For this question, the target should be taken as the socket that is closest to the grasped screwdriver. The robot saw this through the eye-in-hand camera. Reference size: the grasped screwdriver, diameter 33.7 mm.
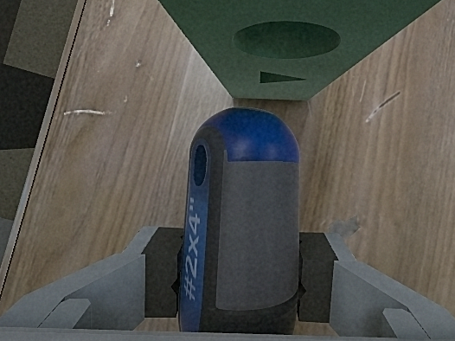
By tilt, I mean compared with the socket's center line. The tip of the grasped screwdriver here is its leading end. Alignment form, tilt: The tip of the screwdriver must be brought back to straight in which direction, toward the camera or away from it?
The tip must be brought back 7° toward the camera.
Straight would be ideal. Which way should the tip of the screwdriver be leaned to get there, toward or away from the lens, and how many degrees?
Toward the lens, 7°
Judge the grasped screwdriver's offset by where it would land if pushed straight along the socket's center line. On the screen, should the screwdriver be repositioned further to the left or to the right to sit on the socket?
It should be repositioned further to the right.
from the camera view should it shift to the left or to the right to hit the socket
to the right
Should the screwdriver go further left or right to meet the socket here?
right
